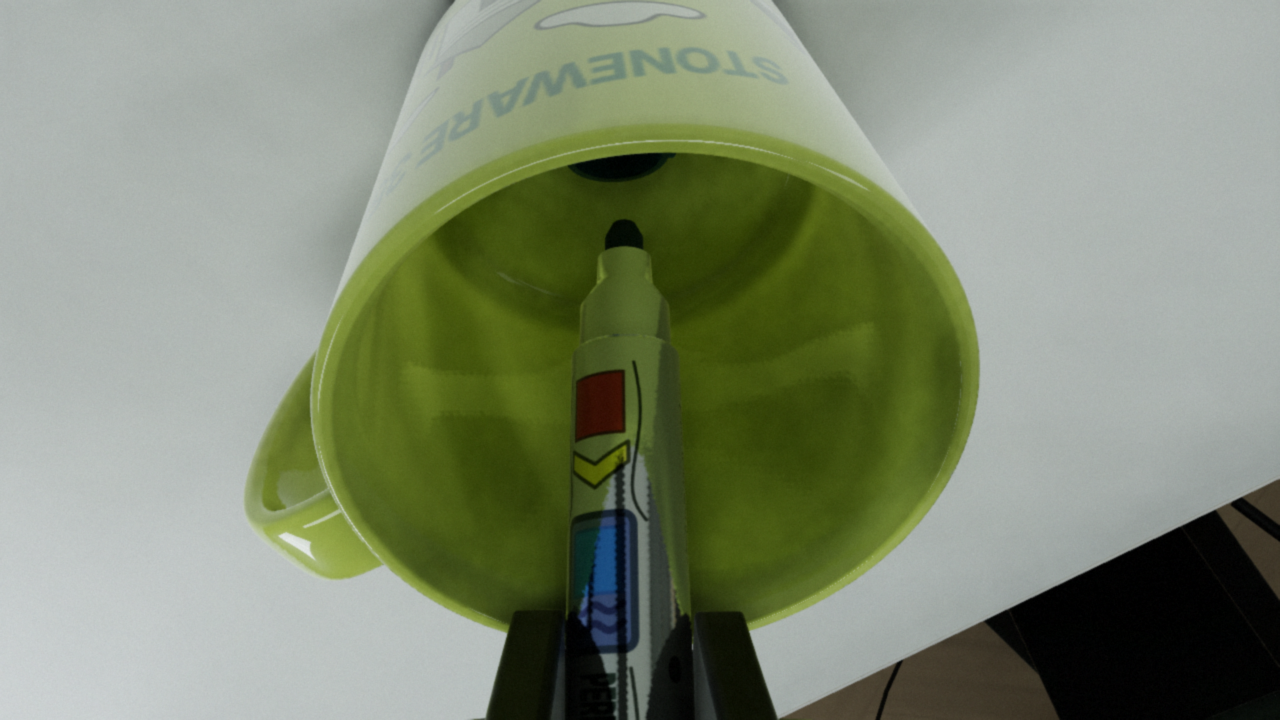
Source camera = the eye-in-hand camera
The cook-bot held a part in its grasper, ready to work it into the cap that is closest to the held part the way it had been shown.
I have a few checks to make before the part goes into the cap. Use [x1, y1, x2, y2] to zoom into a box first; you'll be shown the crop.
[440, 70, 770, 400]
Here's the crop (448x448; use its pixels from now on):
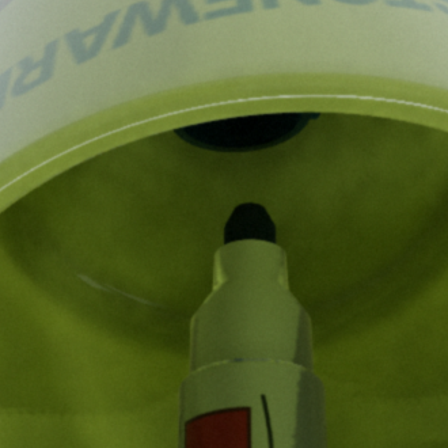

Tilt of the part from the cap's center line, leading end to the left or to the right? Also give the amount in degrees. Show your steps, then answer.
Leading end at [249, 205]
20 mm back along its center line: [251, 351]
If it were straight, that would be at [261, 355]
The difference has a component of 10.1 px to the left
At about 8.41 px/mm, that's 10.1 / 8.41 = 1.2 mm
Its back end leans asin(1.2 / 20) = 3° that way, so its leading end points to the right
Answer: Right, 3 degrees

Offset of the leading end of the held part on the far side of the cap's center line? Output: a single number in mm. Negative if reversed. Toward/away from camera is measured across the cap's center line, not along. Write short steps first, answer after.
Leading end at [249, 205], cap at [240, 116]
Gap along the axis ≈ 10.6 mm
Pushed straight in, it lands at [243, 130]
Its miss has a component of 13.9 px further from the camera
Scale that way ≈ 4.14 px/mm
Offset = 13.9 / 4.14 = 3.4 mm
Answer: 3.4

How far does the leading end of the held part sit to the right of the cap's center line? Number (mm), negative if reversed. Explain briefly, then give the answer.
Leading end at [249, 205], cap at [240, 116]
Gap along the axis ≈ 10.6 mm
Pushed straight in, it lands at [243, 130]
Its miss has a component of 1.6 px to the right
Scale that way ≈ 7.96 px/mm
Offset = 1.6 / 7.96 = 0.2 mm
Answer: 0.2

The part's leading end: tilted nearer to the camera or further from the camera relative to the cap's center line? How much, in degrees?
Further, 4 degrees

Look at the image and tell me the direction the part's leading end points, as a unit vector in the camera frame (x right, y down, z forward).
[-0.02, -0.92, 0.39]
